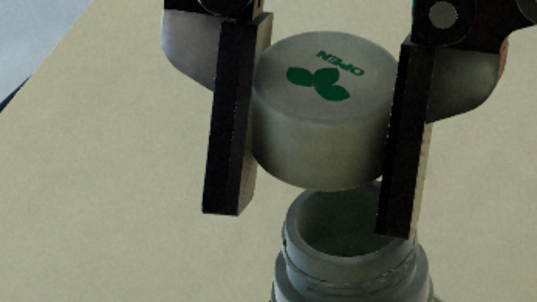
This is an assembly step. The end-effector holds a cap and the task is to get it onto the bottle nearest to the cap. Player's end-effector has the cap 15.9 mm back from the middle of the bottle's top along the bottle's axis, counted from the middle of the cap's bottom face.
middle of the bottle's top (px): (349, 219)
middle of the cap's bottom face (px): (324, 144)
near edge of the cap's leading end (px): (327, 194)
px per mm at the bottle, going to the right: 5.1
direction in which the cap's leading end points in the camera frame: [-0.02, 0.78, 0.63]
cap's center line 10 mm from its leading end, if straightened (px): (322, 105)
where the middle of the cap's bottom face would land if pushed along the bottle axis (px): (328, 204)
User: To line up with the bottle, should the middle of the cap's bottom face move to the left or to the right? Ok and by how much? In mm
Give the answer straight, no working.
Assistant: right, 4.0 mm
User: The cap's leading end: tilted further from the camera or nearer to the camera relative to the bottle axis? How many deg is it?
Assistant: nearer, 2°
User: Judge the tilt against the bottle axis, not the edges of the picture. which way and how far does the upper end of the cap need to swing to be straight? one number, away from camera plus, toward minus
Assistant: -2°
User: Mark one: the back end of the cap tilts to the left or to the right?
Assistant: right
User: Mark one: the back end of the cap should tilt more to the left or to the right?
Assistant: left
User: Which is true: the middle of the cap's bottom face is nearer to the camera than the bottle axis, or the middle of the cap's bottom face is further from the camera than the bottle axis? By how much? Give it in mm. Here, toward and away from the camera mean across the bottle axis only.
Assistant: further, 4.7 mm
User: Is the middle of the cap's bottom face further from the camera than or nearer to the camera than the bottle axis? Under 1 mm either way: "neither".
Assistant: further
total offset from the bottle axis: 6.1 mm
